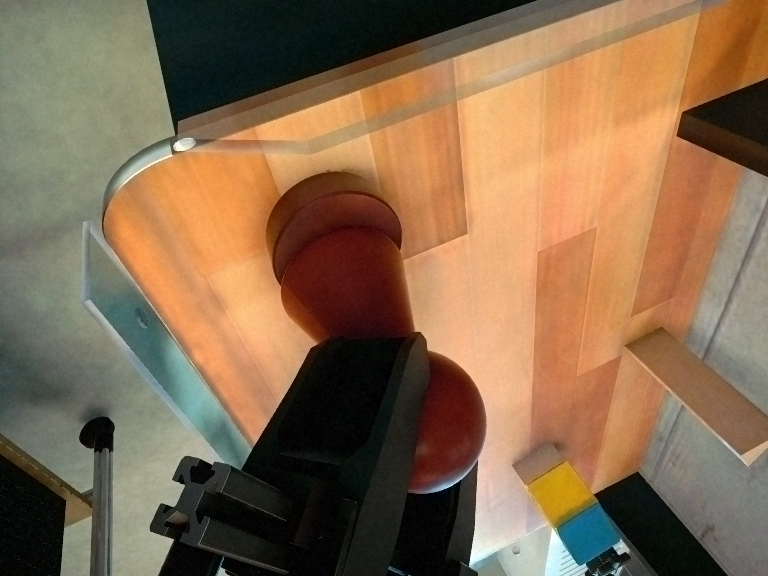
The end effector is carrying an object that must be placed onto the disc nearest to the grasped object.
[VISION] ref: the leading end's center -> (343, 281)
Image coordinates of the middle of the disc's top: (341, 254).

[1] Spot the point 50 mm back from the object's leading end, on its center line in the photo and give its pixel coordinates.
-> (409, 404)

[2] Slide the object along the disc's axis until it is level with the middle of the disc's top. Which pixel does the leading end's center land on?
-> (342, 280)

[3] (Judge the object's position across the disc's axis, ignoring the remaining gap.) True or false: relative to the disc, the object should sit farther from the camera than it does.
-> False

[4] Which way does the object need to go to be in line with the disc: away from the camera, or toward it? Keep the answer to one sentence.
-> It needs to go toward the camera.

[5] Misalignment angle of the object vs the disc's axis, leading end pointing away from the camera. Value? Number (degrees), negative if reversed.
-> 1

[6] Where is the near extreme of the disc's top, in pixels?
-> (312, 202)

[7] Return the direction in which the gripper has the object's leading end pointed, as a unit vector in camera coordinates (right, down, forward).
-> [-0.37, -0.59, 0.72]
